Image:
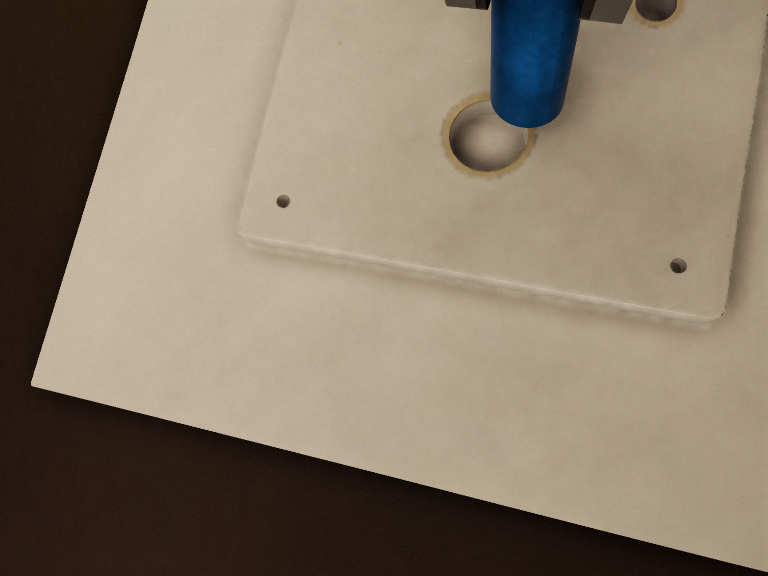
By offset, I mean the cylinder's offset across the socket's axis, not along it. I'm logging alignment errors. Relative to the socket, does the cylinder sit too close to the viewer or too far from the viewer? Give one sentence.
It sits too far from the viewer.

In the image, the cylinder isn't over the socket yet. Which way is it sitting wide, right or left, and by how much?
Right, 8.0 mm

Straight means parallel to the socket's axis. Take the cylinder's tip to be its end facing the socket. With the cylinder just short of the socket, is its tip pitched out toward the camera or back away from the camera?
Out toward the camera

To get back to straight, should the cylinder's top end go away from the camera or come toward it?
Toward

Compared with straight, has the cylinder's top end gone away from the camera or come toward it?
Away
